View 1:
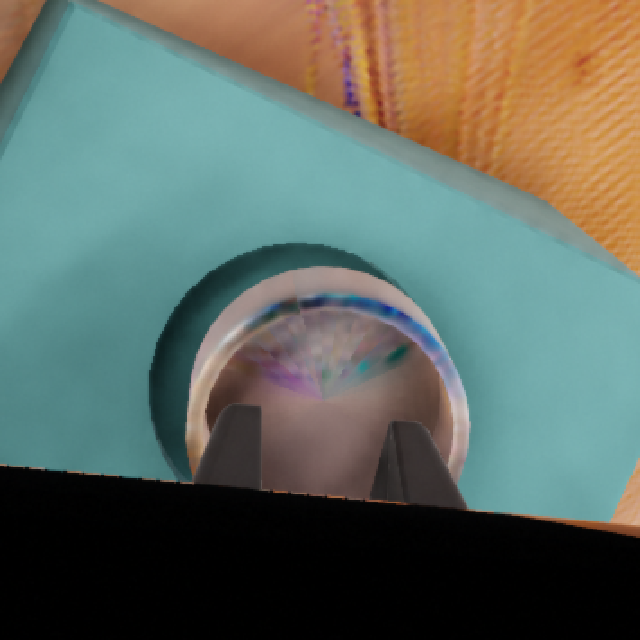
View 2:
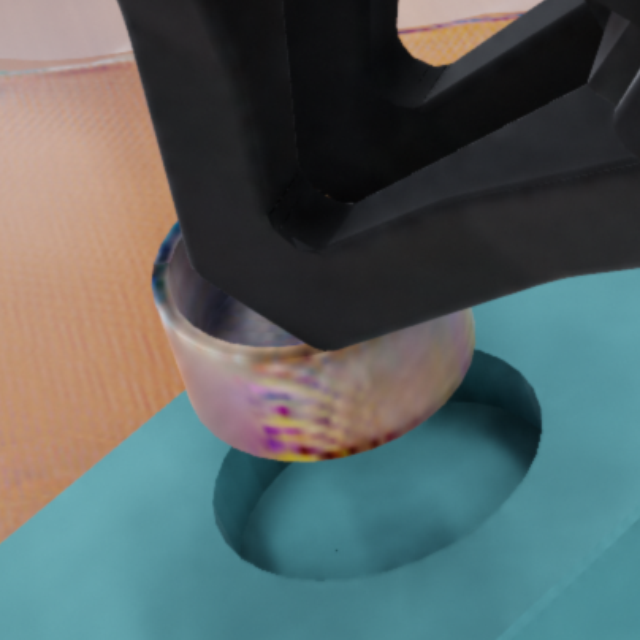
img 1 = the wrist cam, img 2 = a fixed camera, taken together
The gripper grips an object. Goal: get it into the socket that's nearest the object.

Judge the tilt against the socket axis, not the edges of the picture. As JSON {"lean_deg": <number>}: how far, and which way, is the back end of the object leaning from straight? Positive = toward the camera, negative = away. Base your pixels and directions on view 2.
{"lean_deg": 8}
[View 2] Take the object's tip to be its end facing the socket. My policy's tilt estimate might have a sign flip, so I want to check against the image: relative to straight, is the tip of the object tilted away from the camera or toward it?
The tip is tilted away from the camera.
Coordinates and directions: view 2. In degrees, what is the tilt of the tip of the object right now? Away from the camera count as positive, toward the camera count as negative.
+8°
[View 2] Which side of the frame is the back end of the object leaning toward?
Right
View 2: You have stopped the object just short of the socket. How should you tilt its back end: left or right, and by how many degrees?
Left, 5°
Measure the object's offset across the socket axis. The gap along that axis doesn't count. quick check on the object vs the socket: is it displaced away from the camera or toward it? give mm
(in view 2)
away from the camera, 1.6 mm
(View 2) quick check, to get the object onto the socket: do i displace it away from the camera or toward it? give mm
toward the camera, 1.6 mm
